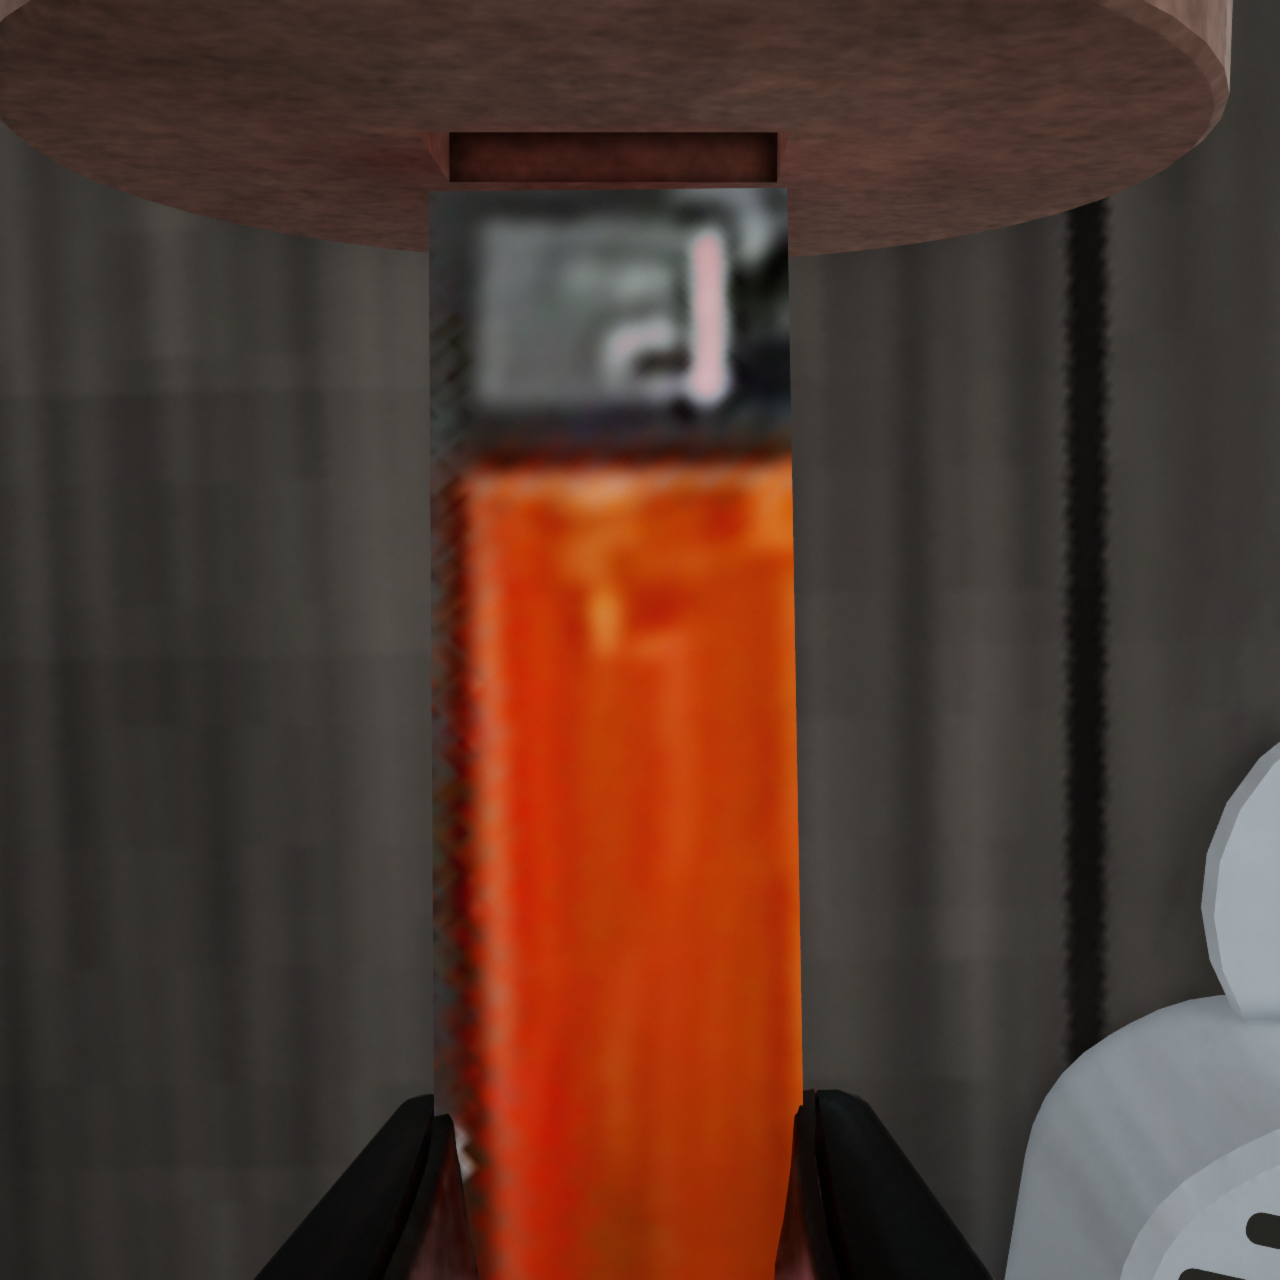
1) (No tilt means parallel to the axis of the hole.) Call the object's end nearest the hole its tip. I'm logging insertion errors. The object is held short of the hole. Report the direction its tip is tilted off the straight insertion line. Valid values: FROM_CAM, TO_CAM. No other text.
FROM_CAM

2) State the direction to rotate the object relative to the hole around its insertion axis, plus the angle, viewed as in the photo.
counterclockwise, 2°

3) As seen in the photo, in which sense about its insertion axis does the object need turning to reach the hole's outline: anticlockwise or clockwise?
anticlockwise
